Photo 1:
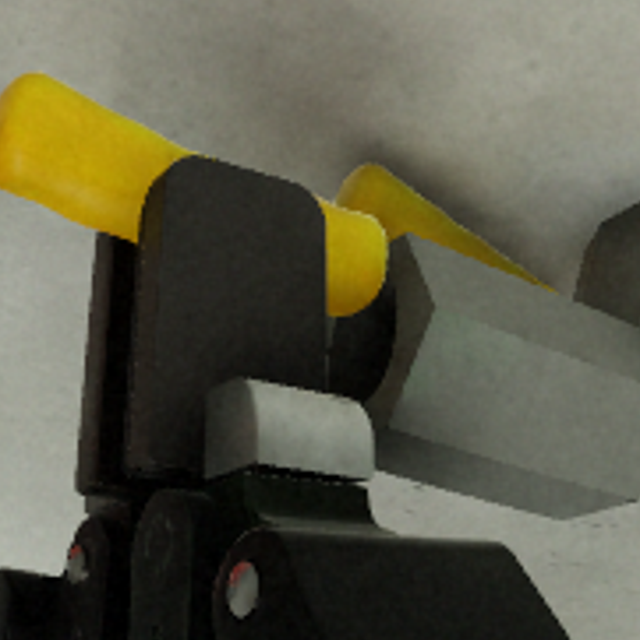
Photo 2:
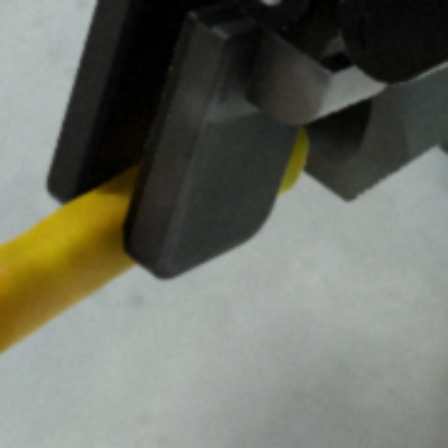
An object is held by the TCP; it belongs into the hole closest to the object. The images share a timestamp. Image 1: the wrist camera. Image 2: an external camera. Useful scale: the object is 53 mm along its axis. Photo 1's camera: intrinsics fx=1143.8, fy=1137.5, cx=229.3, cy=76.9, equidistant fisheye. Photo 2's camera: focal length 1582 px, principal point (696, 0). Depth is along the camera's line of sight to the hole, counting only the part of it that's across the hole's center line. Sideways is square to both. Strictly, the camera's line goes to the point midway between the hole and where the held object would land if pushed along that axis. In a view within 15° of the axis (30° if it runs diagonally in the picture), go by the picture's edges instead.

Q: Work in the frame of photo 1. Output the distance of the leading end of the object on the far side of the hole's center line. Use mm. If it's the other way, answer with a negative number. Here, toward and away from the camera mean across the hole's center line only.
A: 1.3

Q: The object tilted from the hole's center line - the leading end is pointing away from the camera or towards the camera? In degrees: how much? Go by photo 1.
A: 1 degree away

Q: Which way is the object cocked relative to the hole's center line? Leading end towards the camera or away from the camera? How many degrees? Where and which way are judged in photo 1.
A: 1 degree away

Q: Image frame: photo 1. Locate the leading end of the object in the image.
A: (370, 272)

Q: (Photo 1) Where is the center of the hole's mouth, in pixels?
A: (361, 342)

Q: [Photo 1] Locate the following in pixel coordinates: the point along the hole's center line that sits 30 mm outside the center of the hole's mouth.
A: (158, 267)

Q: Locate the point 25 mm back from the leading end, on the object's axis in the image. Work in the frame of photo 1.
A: (206, 206)

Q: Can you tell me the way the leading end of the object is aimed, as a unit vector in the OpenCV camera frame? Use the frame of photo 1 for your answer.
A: [0.85, 0.39, 0.34]

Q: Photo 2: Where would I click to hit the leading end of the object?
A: (286, 140)

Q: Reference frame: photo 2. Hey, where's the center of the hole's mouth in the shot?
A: (325, 100)

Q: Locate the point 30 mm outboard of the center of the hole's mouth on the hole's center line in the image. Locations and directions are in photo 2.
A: (165, 190)

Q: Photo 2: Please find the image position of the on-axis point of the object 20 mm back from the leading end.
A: (181, 197)

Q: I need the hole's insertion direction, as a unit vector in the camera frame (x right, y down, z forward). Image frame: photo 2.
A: [0.47, -0.32, 0.82]

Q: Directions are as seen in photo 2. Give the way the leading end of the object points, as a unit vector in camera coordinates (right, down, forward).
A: [0.48, -0.31, 0.82]

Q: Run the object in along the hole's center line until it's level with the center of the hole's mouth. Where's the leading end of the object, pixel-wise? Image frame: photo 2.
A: (295, 135)

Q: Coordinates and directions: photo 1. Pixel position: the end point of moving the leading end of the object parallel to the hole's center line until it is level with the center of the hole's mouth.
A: (381, 276)
